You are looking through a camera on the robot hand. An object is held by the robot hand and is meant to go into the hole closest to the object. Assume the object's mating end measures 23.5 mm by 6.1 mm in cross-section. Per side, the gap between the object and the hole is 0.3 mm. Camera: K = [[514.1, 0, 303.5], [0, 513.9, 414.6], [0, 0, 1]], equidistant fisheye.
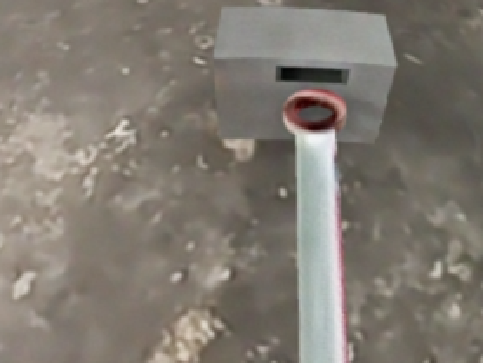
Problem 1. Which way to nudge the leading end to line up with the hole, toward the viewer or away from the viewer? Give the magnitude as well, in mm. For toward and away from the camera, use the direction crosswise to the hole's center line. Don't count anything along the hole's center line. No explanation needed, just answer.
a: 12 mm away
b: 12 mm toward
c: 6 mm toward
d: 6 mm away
c

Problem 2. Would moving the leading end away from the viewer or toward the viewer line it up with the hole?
toward

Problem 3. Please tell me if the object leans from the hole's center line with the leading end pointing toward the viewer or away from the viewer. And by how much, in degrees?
0 degrees

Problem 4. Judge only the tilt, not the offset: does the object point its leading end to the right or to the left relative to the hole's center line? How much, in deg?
0 degrees
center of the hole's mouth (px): (312, 74)
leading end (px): (313, 94)
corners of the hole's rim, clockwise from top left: (281, 67), (344, 70), (342, 83), (280, 80)
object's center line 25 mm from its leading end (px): (316, 136)
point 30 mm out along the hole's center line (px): (315, 124)
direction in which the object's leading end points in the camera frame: [-0.02, -0.97, 0.25]
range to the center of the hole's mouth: 21.4 cm
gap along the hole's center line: 6 mm
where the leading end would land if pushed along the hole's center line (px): (313, 85)
